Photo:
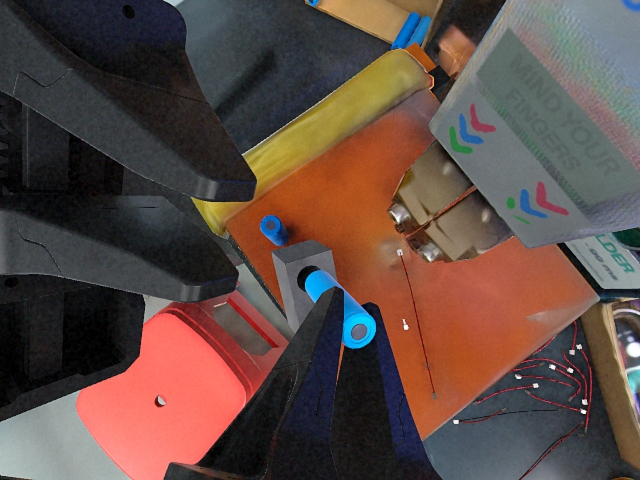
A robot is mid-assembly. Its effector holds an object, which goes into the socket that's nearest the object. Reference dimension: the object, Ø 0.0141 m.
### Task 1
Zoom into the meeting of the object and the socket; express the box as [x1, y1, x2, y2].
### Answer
[250, 220, 380, 350]
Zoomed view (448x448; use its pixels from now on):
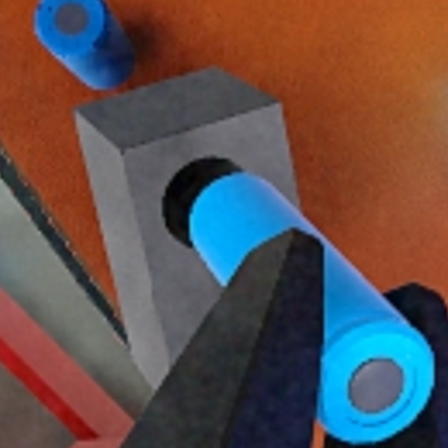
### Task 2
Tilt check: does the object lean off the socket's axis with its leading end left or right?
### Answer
right
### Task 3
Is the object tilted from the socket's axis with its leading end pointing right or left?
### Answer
right
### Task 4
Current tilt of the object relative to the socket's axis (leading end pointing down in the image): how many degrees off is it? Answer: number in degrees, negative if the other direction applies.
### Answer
-3
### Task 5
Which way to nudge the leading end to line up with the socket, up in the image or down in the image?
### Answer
down
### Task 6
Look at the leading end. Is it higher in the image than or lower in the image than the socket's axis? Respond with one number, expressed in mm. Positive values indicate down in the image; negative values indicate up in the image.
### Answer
-4.9
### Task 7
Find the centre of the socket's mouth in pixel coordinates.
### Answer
(208, 203)
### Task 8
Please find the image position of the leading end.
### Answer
(234, 217)
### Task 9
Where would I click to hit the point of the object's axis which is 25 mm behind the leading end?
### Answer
(295, 289)
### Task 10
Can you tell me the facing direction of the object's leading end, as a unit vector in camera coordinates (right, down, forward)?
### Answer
[-0.31, -0.24, 0.92]
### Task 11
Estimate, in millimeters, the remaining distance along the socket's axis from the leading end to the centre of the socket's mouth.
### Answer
22.5 mm
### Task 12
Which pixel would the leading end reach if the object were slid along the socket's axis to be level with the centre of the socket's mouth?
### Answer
(185, 177)
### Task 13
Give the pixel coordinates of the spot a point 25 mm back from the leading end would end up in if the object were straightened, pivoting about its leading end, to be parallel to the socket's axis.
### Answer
(306, 276)
